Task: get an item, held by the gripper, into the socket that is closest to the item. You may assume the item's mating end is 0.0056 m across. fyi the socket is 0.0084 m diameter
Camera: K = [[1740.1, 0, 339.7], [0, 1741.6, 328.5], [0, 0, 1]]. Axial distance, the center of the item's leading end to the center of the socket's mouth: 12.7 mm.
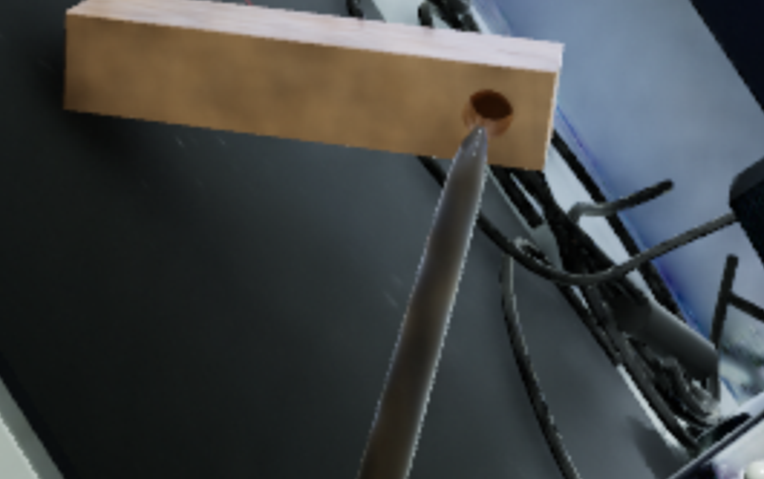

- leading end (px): [480, 128]
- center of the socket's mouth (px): [487, 114]
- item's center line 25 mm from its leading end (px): [454, 218]
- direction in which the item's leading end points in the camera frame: [0.21, -0.62, 0.76]
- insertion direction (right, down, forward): [0.17, -0.34, 0.92]
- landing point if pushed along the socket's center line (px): [487, 110]
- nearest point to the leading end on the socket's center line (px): [480, 133]
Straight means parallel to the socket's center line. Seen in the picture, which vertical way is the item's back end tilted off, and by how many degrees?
Down, 18°
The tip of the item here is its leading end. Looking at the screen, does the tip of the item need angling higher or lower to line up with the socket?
Lower
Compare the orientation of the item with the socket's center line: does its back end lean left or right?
left
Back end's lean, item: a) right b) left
b
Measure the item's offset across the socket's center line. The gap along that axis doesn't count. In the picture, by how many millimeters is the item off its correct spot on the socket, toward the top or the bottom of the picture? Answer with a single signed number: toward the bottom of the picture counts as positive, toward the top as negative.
-1 mm
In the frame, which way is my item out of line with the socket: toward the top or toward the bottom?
top
